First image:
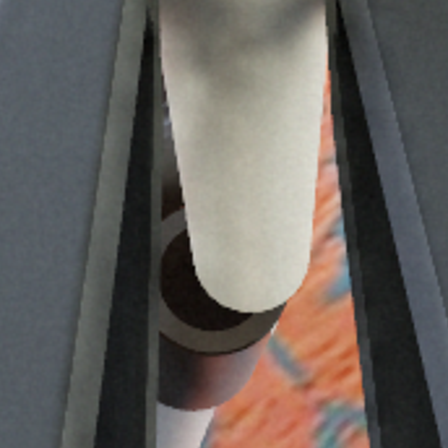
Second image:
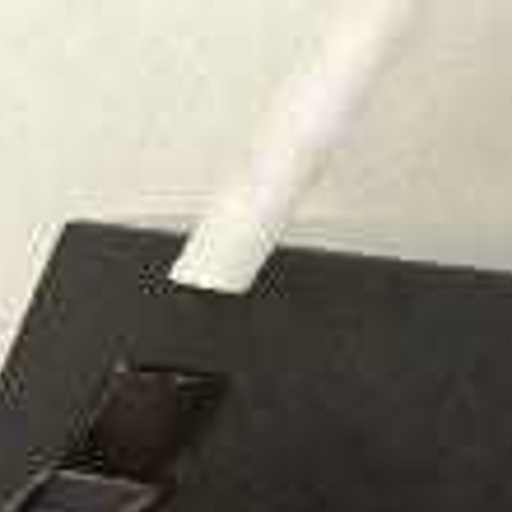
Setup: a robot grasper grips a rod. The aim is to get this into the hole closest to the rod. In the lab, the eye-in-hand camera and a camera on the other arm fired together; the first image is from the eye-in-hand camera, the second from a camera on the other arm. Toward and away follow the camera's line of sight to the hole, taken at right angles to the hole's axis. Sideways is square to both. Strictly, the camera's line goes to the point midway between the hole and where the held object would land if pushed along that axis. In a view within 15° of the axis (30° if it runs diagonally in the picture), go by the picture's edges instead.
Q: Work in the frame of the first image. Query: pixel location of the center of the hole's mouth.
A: x=213, y=276

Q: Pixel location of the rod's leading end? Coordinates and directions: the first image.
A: x=251, y=254

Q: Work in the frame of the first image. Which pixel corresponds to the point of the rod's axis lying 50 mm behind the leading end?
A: x=246, y=110

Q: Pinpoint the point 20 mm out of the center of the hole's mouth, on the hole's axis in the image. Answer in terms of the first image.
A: x=226, y=228

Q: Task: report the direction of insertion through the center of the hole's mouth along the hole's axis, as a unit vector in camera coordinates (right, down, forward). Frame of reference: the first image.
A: [-0.12, 0.47, 0.87]

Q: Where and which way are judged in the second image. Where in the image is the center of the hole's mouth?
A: x=173, y=372

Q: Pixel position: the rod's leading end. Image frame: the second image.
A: x=206, y=283

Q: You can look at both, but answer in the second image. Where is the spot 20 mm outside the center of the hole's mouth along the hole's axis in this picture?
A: x=232, y=259

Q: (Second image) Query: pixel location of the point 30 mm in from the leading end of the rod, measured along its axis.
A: x=324, y=96

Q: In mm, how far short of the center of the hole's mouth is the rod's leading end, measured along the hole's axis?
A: 15.5 mm

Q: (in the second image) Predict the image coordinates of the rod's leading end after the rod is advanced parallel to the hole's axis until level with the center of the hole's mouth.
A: x=162, y=369

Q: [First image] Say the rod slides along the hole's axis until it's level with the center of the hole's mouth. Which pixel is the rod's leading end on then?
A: x=239, y=289

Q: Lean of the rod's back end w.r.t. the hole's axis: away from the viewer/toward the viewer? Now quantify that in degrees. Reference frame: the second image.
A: toward, 1.5°

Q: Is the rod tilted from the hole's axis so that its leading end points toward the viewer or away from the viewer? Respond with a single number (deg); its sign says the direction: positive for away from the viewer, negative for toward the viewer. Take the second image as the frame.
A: 1.5

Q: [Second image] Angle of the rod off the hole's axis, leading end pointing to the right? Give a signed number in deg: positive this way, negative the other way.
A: -6.1

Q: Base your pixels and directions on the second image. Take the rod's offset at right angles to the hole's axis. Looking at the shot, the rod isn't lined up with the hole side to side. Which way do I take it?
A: Right

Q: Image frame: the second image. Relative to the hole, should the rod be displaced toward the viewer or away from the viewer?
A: Toward the viewer

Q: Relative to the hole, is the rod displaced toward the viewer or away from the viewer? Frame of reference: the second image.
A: Away from the viewer

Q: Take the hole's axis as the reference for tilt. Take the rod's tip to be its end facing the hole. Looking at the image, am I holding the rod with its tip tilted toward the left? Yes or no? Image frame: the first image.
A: No

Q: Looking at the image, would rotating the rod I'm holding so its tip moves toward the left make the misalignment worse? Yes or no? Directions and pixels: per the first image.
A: No
